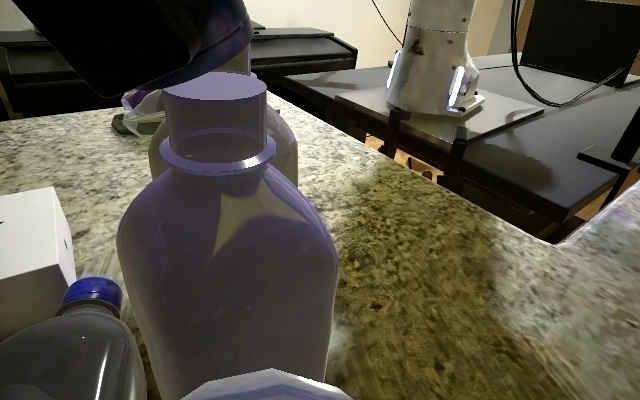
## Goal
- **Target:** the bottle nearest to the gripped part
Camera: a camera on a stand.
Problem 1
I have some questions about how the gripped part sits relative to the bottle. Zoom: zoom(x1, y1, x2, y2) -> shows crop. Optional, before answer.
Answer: zoom(80, 0, 370, 290)
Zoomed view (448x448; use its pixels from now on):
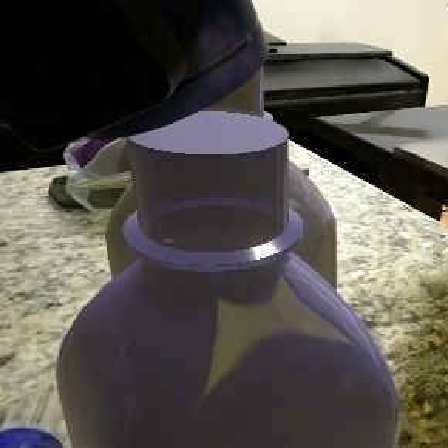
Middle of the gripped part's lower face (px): [172, 83]
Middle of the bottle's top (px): [209, 129]
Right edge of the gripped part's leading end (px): [268, 45]
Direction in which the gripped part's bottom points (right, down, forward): [0.26, 0.68, 0.69]
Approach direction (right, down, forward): [-0.08, 0.84, 0.54]
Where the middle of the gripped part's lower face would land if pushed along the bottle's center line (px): [178, 138]

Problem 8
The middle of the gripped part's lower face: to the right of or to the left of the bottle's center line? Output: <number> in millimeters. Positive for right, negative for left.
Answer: -5

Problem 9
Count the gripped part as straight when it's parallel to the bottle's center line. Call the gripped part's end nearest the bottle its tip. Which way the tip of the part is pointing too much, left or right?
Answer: It points too much to the right.

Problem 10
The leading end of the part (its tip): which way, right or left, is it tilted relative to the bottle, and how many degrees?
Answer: Right, 22.2°

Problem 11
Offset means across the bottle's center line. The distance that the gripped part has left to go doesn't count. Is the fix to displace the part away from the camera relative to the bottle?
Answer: Yes

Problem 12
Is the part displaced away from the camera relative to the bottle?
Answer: No

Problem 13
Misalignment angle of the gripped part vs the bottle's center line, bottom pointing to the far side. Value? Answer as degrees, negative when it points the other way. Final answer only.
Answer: 6.3
